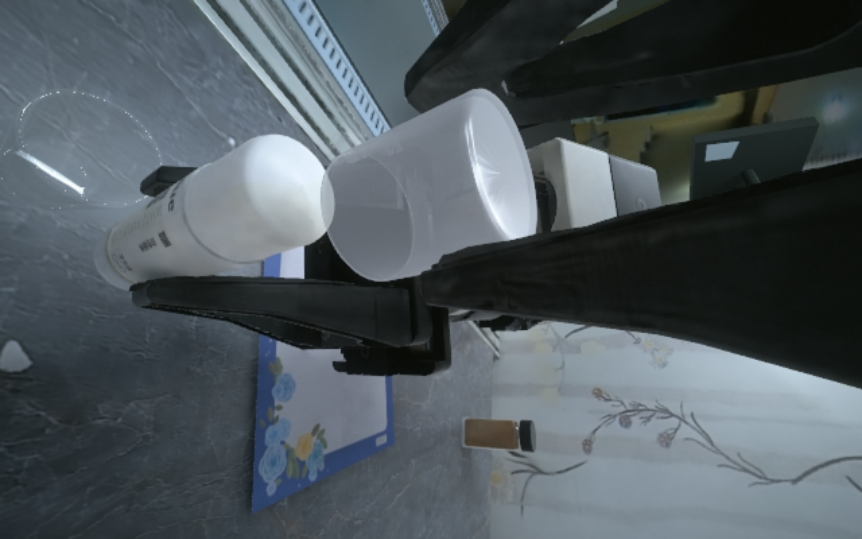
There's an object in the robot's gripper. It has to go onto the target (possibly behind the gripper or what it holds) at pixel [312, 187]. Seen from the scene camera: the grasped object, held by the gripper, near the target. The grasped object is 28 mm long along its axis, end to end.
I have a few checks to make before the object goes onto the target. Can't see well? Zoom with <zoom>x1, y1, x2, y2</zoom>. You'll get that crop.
<zoom>150, 80, 530, 460</zoom>
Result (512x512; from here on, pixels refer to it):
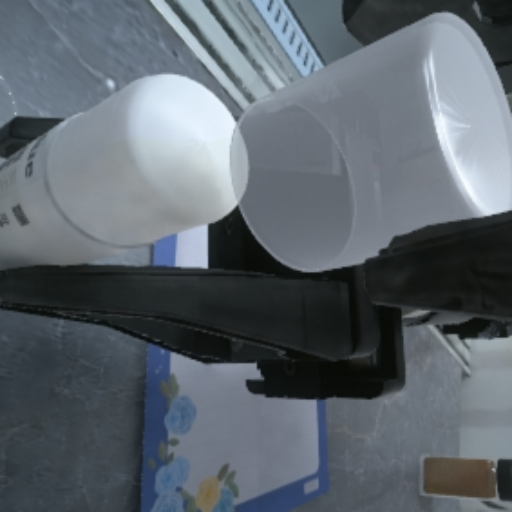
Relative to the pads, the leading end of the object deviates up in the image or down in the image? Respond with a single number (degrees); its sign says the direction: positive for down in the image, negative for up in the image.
+1
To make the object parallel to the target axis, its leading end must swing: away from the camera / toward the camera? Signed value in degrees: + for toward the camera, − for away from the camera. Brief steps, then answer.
If it were straight, the object would be seen about 59° from end-on
It's seen about 49° from end-on
Its tail end leans 59 - 49 = 10° toward the camera, so its leading end points away from the camera
=> +10
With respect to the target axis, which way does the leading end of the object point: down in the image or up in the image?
Down
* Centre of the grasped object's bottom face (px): (302, 184)
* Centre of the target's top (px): (218, 144)
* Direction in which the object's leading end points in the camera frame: [-0.82, 0.15, 0.56]
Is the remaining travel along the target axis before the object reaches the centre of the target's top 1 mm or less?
No
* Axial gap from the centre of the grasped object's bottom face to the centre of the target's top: 13.8 mm
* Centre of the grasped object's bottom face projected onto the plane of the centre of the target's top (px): (227, 200)
